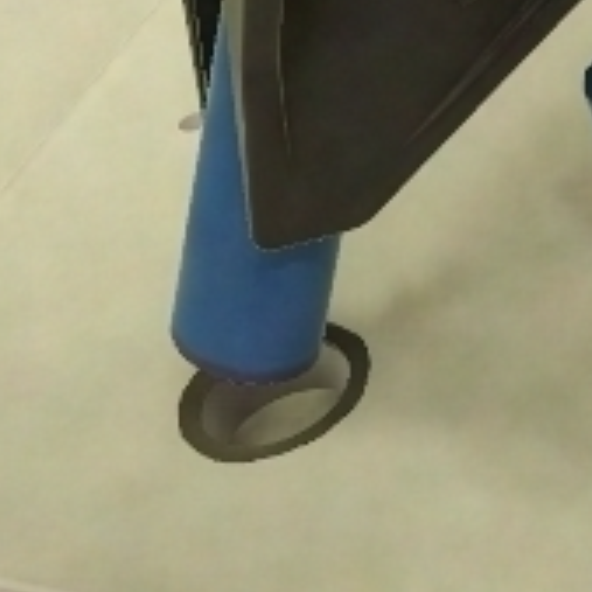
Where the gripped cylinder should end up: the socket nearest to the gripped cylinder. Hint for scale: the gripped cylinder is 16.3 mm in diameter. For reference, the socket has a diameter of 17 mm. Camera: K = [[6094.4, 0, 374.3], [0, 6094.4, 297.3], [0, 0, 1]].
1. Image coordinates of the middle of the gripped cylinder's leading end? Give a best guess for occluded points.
(245, 339)

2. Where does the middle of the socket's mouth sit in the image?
(273, 390)

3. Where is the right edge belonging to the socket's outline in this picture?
(347, 357)

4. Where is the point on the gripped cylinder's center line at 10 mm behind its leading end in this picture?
(258, 265)

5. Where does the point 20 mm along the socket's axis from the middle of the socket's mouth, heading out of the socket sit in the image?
(211, 252)

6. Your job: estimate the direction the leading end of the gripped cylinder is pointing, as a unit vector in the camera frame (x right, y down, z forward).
[-0.15, 0.78, 0.61]

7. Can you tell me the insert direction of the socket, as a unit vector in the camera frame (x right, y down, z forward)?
[0.32, 0.73, 0.60]

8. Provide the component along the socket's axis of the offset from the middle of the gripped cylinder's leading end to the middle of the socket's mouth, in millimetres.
7.6 mm

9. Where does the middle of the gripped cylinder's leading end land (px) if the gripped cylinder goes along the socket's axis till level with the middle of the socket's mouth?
(268, 391)

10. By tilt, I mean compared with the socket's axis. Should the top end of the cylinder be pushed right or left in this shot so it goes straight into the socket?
Left.

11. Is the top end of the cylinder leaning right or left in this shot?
Right.

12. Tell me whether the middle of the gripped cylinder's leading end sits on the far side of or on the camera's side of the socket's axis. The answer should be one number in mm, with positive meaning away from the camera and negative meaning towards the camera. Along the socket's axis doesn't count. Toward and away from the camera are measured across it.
0.2
